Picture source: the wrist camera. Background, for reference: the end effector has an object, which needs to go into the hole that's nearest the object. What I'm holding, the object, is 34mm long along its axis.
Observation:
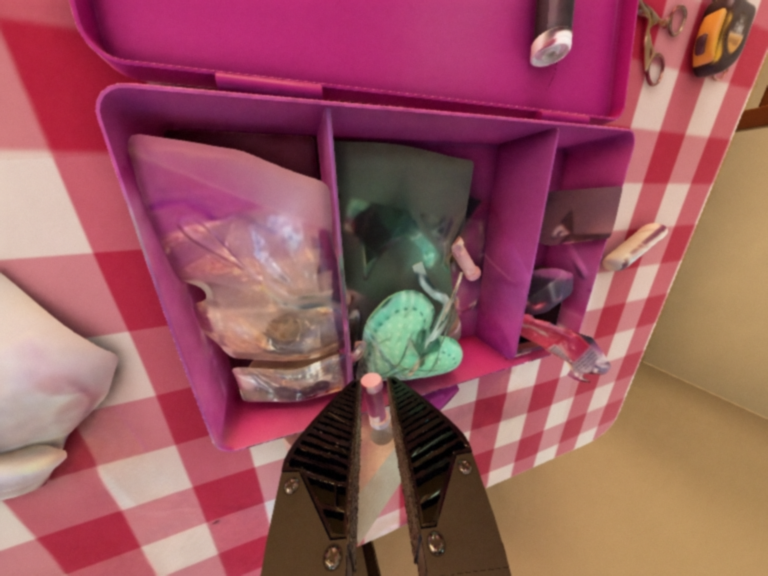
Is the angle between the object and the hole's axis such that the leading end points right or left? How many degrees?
0.6° left

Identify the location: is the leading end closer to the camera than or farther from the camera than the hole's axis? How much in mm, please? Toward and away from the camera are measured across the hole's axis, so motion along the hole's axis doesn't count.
4.3 mm closer

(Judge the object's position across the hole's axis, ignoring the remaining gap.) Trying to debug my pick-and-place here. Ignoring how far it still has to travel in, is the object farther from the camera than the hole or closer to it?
Closer

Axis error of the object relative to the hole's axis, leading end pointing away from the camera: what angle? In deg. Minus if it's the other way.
-0.6

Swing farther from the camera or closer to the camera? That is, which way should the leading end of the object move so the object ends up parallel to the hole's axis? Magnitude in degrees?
0.6° farther
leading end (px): x=380, y=421
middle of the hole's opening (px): x=382, y=434
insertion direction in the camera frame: [0.11, 0.92, 0.37]
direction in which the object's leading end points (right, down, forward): [0.10, 0.93, 0.36]
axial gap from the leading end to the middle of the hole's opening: 16.4 mm
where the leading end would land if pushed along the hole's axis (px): x=383, y=440
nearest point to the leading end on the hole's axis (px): x=379, y=416
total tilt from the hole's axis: 0.8°
